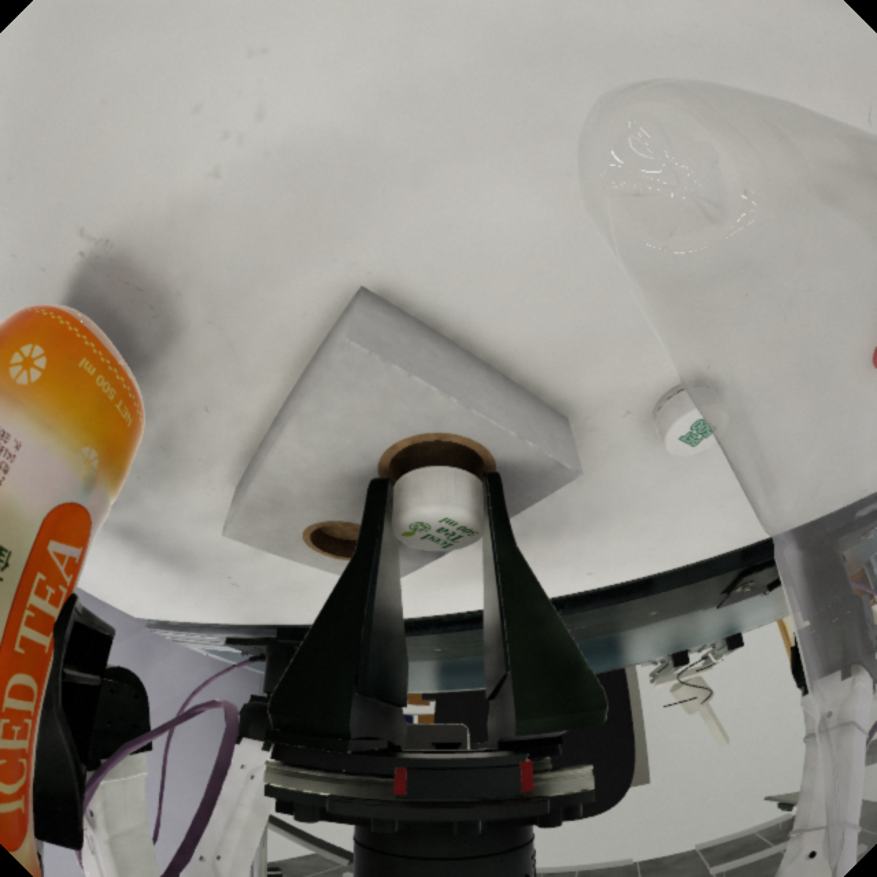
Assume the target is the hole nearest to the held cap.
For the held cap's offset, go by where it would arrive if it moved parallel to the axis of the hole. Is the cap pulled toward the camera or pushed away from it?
pushed

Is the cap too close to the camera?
No.

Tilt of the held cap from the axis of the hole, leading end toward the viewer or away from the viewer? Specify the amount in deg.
1° toward

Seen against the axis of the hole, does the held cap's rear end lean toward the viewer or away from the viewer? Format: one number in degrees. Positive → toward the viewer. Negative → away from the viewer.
-1
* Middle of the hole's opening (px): (437, 472)
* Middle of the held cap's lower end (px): (439, 492)
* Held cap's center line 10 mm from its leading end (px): (438, 518)
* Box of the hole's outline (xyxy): [388, 440, 485, 498]
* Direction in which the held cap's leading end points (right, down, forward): [0.00, -0.76, 0.65]
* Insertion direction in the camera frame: [-0.01, -0.75, 0.66]
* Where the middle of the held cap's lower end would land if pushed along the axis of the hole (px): (439, 486)
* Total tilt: 1°
